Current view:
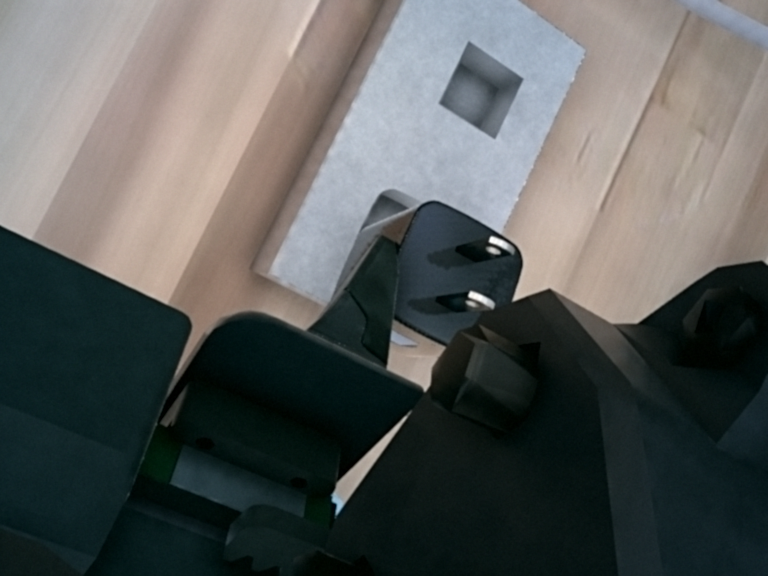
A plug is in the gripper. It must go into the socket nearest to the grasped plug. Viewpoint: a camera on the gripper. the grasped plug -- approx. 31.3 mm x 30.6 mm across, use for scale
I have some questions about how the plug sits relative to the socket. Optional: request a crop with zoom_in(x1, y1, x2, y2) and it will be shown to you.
zoom_in(130, 30, 590, 490)
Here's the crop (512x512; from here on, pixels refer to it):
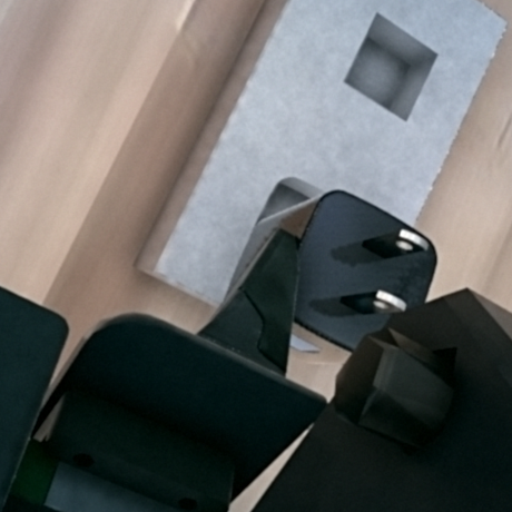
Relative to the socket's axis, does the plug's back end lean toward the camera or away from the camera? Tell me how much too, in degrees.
2° away
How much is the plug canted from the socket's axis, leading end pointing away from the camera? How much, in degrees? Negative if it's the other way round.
-2
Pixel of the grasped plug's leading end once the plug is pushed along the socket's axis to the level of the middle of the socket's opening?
(253,283)
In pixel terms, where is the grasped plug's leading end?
(290,290)
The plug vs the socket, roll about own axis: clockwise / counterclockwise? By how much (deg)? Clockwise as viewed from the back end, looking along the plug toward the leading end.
0°
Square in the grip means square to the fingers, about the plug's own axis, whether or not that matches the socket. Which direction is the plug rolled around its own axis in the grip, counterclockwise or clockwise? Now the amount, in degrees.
1° counterclockwise
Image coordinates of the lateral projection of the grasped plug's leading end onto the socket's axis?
(350,247)
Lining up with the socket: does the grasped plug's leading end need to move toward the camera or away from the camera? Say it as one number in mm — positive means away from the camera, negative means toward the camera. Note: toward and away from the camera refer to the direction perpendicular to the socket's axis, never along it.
14.8
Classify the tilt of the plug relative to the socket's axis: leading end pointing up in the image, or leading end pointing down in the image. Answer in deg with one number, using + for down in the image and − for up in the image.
8
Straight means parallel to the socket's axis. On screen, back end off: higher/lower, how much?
Higher, 8°
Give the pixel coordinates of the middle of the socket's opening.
(306,245)
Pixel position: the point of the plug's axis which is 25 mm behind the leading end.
(335,282)
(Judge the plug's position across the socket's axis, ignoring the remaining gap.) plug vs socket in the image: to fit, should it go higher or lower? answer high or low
high
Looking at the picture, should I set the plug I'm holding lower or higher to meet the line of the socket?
higher
